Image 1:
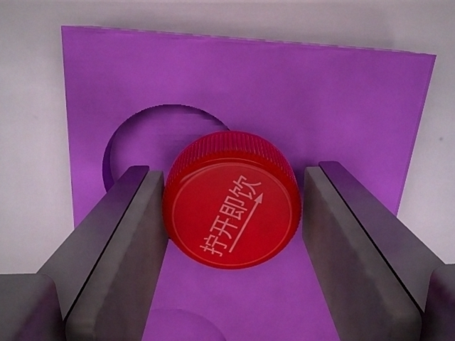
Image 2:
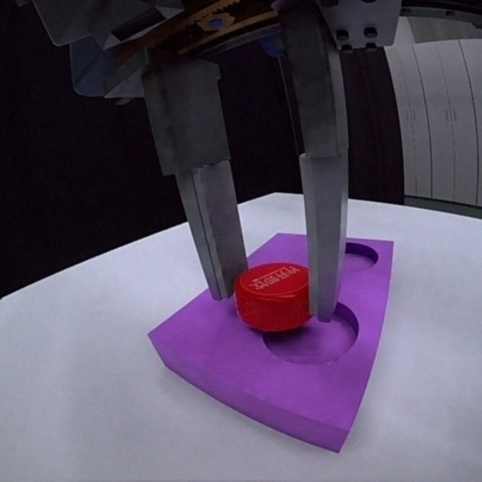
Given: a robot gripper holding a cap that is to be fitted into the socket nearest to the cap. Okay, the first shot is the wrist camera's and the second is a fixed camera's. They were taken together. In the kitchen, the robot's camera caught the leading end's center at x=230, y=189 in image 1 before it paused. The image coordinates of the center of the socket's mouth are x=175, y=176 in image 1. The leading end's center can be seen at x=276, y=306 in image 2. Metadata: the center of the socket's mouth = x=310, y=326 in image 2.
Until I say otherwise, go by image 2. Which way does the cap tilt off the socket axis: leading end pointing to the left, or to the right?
left
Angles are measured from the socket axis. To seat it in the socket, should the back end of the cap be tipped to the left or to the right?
left
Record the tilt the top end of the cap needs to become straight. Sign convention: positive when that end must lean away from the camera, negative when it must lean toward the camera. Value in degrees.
-5°
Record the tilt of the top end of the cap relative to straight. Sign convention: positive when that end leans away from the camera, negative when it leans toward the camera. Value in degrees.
5°
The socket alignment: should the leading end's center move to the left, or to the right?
right
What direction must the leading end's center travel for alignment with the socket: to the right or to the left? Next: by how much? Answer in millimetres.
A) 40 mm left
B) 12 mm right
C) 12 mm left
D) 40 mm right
B
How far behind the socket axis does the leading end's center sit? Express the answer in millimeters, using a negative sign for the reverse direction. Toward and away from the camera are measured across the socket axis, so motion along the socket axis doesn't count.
7
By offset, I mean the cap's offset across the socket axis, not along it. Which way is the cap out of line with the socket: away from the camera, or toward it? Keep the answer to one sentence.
It is out of line away from the camera.
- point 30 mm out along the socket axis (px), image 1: x=158, y=237
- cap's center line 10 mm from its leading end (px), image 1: x=231, y=211
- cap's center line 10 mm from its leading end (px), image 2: x=275, y=283
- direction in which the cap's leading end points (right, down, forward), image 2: [0.12, 0.95, 0.29]
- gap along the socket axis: 5 mm
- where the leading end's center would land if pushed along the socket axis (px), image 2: x=278, y=317
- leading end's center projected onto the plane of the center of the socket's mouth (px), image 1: x=230, y=181
